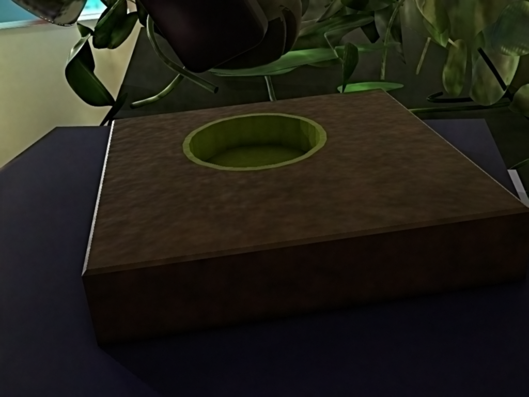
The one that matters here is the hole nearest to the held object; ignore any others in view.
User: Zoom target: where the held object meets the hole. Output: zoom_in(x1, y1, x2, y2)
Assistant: zoom_in(40, 0, 350, 310)
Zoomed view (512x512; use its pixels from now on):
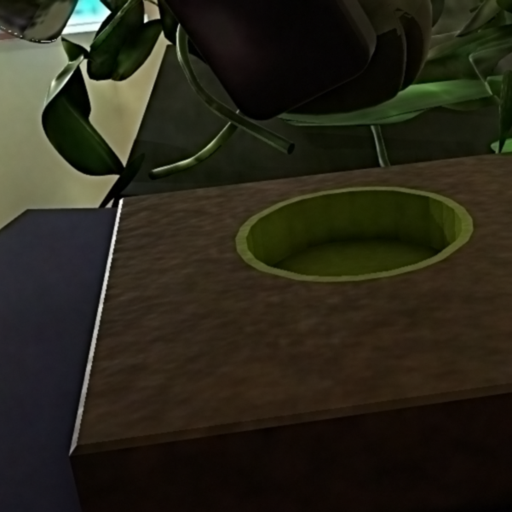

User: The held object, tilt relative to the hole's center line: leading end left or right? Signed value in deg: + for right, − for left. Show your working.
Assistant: Leading end at x=318, y=71
10 mm back along its center line: x=317, y=12
If it were straight, that would be at x=312, y=8
The difference has a component of 4.6 px right
At about 6.26 px/mm, that's 4.6 / 6.26 = 0.7 mm
Its rear end leans asin(0.7 / 10) = 4° that way, so its leading end points left
=> -4

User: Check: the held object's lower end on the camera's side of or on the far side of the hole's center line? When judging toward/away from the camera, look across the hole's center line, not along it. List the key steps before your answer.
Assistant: Leading end at x=318, y=71, hole at x=353, y=228
Gap along the axis ≈ 26.6 mm
Pushed straight in, it lands at x=333, y=223
Its miss has a component of 6.7 px away from the camera
Scale that way ≈ 1.95 px/mm
Offset = 6.7 / 1.95 = 3.4 mm
=> far side

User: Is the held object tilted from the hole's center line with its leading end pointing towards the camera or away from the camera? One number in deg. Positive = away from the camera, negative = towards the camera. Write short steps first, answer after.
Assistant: If it were straight, the held object would be seen about 79° from end-on
It's seen about 65° from end-on
Its rear end leans 79 - 65 = 14° towards the camera, so its leading end points away from the camera
=> 14
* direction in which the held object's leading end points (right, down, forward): [-0.01, 0.78, 0.62]
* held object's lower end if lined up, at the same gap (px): x=340, y=73
